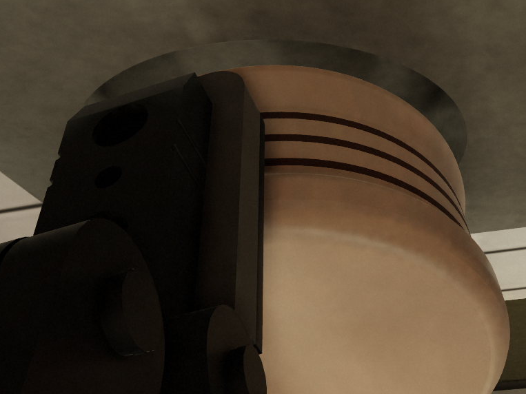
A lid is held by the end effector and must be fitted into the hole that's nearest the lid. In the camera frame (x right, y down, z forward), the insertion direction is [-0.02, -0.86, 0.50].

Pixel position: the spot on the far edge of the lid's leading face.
[270, 344]
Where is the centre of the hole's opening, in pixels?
[272, 155]
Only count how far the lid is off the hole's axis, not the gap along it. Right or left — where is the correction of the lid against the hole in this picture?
Right
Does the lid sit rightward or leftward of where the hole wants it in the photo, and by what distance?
Leftward, 0.7 mm
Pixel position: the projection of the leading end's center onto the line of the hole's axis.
[272, 224]
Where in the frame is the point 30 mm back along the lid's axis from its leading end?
[279, 384]
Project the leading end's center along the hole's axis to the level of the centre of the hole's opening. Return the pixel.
[268, 155]
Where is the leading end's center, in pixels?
[267, 225]
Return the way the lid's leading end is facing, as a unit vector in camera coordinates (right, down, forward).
[-0.10, -0.63, 0.77]
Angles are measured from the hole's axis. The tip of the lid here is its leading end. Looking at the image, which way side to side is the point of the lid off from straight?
Left
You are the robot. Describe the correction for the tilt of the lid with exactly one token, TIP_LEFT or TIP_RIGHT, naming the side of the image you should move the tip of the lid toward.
TIP_RIGHT
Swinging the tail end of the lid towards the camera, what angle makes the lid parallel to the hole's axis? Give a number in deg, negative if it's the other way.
-20
